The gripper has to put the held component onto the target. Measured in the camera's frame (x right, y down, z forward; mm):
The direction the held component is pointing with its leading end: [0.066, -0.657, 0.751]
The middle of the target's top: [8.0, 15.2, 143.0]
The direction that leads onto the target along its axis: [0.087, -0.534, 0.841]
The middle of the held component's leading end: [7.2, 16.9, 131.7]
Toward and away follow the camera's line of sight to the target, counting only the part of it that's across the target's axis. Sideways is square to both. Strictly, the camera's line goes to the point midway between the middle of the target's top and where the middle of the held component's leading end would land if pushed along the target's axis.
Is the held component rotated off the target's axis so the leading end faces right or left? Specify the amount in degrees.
Left, 1°
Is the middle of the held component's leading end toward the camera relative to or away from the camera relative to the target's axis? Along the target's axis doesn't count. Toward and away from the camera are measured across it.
Toward
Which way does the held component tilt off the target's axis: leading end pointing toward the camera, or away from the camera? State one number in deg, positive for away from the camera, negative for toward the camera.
-9
